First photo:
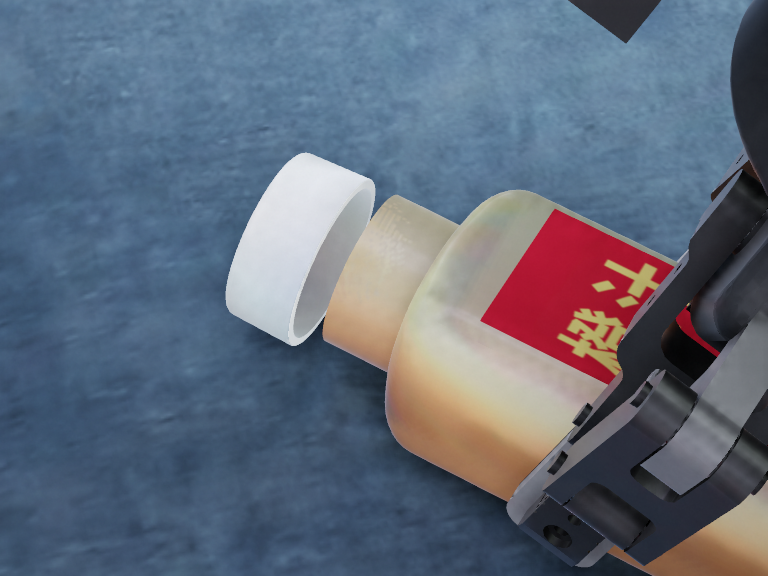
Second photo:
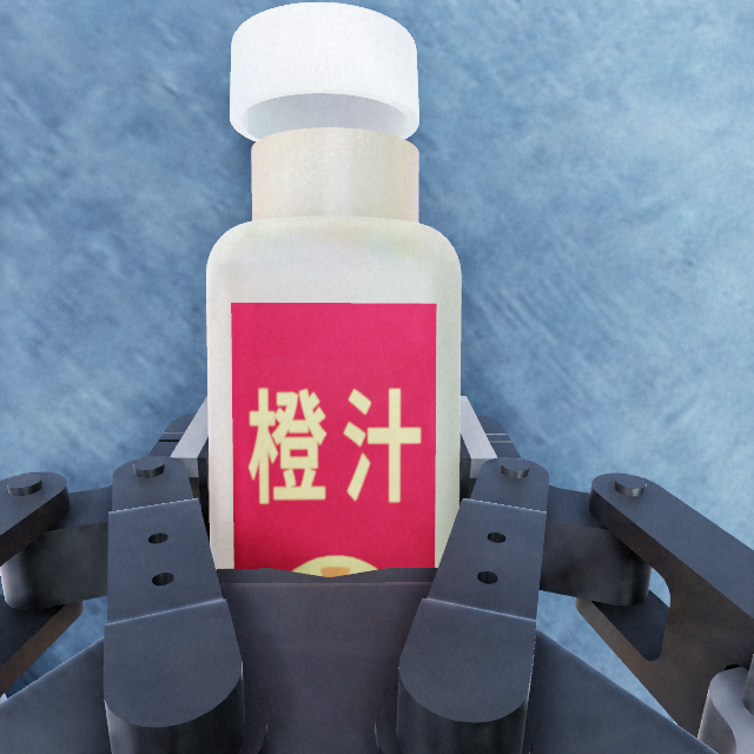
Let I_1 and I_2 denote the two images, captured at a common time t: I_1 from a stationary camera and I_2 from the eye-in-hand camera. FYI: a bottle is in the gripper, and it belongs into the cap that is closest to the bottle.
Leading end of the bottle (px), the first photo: (362, 268)
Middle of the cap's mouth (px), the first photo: (332, 263)
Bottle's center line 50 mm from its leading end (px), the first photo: (570, 371)
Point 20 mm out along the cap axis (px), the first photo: (415, 302)
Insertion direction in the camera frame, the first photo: [-0.88, -0.42, 0.19]
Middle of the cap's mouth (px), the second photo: (325, 125)
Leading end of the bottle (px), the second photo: (335, 154)
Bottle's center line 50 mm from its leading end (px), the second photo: (336, 390)
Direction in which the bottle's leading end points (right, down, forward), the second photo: [0.00, -1.00, -0.06]
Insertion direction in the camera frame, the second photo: [-0.01, -1.00, -0.04]
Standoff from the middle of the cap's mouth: 6.0 mm
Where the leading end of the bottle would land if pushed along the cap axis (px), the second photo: (335, 125)
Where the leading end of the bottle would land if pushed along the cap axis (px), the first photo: (337, 256)
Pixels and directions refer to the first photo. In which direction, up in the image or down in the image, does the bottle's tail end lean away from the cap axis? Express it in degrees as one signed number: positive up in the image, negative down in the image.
-0.8
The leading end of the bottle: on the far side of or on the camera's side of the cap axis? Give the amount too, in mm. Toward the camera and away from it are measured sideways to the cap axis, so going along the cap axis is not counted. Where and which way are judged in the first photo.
Far side, 1.1 mm
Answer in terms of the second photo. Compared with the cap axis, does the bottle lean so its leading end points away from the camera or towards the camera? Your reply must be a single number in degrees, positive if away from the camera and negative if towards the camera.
-0.8
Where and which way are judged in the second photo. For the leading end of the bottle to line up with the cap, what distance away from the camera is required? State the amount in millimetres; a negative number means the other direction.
0.3
